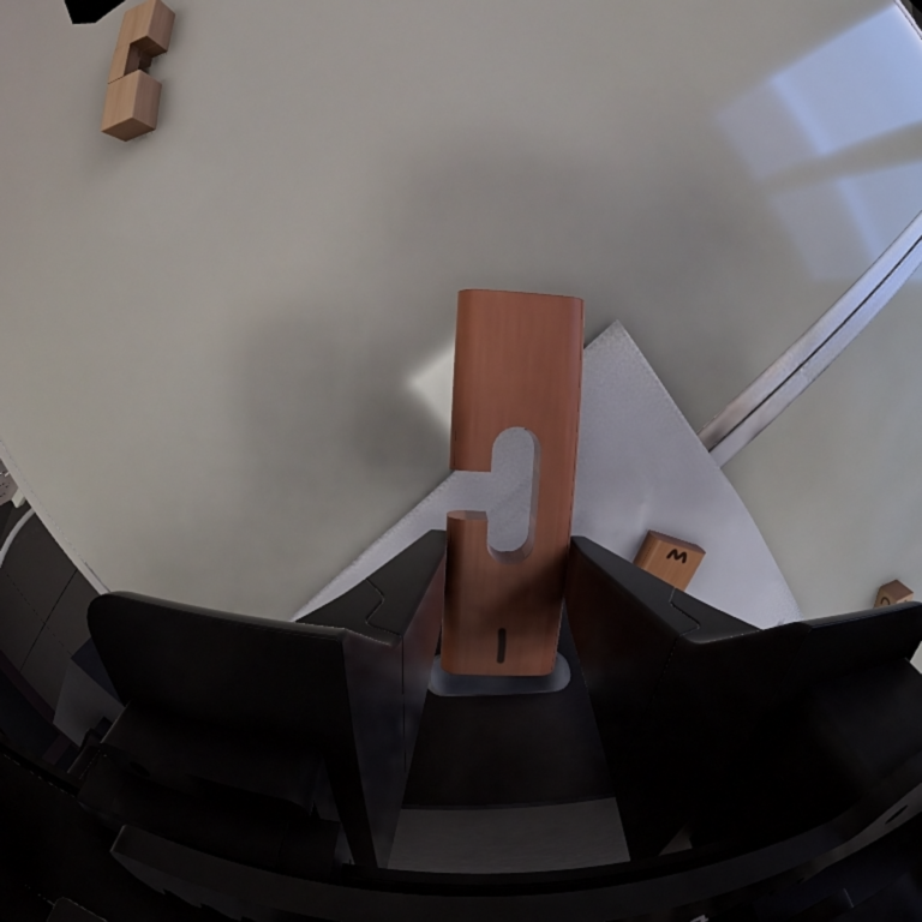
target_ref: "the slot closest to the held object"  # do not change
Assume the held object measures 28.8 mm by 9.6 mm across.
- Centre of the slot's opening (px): [497, 672]
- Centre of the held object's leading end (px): [497, 665]
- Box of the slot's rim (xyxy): [430, 651, 564, 694]
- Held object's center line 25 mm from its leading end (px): [505, 575]
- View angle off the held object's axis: 59 degrees
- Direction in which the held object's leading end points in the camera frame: [-0.05, 0.99, 0.11]
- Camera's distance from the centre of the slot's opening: 12.4 cm
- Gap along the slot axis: 3.9 mm
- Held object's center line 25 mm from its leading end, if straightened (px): [498, 584]
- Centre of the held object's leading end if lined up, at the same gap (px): [497, 661]

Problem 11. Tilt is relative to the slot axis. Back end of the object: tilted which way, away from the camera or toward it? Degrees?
Away from the camera, 11°

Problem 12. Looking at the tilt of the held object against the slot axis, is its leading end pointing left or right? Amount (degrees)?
4 degrees left

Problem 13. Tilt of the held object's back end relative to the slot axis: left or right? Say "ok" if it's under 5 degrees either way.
ok

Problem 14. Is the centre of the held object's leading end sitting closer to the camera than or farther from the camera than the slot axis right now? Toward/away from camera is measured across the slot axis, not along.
Closer

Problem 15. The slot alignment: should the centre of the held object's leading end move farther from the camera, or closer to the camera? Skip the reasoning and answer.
Farther
